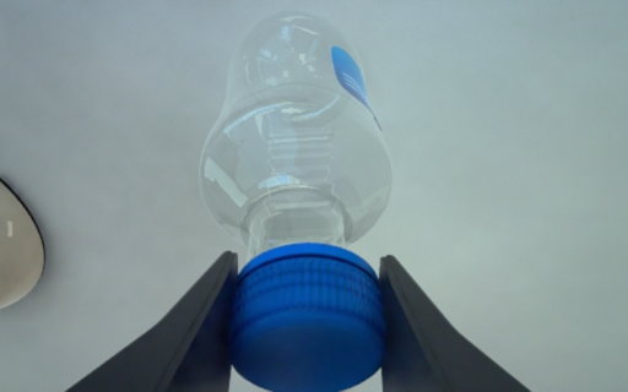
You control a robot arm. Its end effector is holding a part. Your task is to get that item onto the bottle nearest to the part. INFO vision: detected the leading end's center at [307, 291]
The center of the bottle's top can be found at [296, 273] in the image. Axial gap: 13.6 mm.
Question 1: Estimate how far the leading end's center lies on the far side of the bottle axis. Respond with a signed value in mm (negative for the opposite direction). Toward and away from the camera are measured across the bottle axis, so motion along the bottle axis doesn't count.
-9.2
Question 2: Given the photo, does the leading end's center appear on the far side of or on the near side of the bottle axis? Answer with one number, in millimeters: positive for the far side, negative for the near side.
-9.2
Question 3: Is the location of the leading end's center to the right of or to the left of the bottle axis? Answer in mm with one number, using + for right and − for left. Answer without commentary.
2.4
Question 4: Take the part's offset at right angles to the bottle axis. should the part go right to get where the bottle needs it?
no
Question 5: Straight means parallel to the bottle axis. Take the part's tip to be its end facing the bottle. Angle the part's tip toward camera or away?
away
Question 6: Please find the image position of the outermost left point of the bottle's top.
[245, 274]
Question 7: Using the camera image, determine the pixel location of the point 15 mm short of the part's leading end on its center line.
[308, 354]
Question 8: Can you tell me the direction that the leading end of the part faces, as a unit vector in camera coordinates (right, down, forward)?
[-0.02, -0.65, 0.76]
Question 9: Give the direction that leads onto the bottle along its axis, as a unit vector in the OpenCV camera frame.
[-0.03, -0.61, 0.79]
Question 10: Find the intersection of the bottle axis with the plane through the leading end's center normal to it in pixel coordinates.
[296, 317]
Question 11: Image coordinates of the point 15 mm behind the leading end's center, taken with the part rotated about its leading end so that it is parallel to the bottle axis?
[308, 352]
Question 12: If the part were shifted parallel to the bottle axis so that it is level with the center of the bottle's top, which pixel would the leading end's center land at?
[306, 248]
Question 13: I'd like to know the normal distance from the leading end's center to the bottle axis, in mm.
9.5 mm
